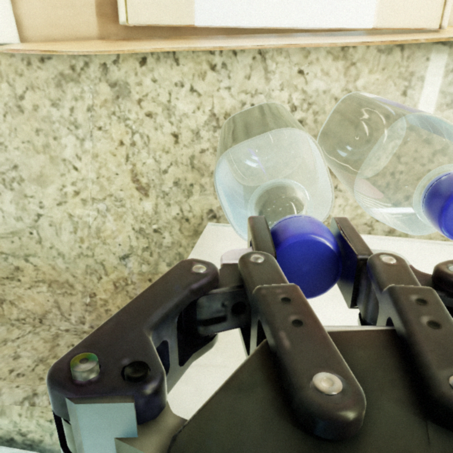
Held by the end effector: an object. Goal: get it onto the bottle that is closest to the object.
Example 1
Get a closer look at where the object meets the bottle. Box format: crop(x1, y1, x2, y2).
crop(220, 180, 350, 310)
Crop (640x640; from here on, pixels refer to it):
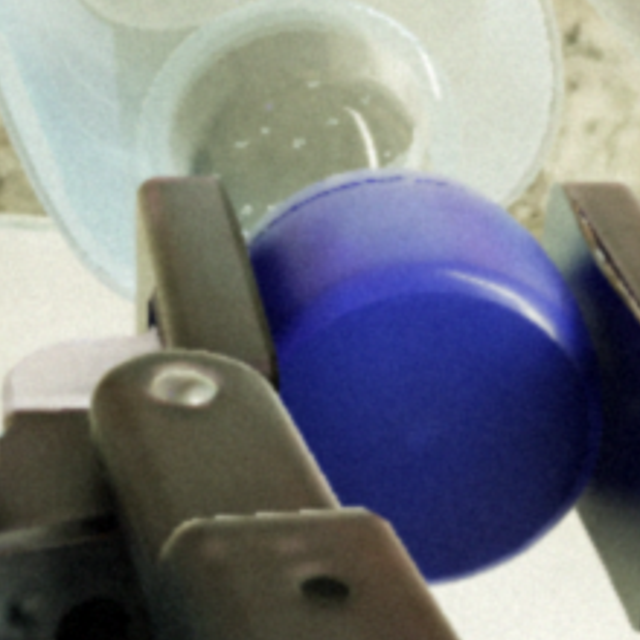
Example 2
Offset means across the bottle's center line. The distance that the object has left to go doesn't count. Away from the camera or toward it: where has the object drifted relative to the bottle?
Away from it
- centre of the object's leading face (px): (377,314)
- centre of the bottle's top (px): (320,221)
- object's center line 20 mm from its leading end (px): (417,430)
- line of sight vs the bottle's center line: 25°
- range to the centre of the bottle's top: 18.7 cm
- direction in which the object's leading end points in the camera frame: [0.01, -0.41, 0.91]
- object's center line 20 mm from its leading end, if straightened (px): (415,430)
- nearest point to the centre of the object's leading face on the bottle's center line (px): (343,300)
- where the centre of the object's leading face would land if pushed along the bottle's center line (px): (351,235)
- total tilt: 1°
